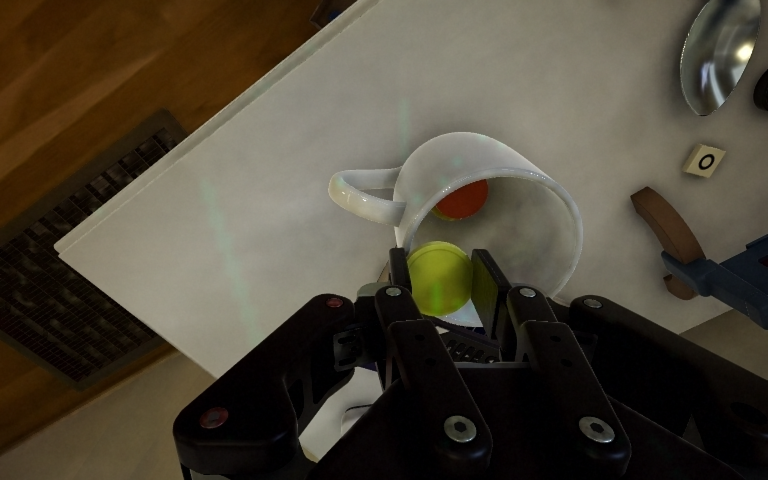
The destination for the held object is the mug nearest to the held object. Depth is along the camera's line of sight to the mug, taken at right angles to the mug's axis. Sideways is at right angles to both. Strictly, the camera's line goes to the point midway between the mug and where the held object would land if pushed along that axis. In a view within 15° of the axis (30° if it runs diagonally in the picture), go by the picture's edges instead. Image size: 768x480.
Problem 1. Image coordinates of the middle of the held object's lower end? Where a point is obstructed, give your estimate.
(436, 276)
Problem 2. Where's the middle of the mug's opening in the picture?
(492, 257)
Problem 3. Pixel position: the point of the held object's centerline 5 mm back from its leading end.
(437, 280)
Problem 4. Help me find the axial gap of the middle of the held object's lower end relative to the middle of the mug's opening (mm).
6 mm
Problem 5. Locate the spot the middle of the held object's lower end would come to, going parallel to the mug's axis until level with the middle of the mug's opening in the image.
(433, 270)
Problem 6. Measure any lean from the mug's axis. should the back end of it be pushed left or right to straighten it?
left
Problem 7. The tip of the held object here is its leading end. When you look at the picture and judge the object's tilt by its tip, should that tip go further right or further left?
The tip should go further right.
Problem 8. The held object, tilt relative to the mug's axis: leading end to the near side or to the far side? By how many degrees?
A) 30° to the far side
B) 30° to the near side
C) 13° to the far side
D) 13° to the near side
C
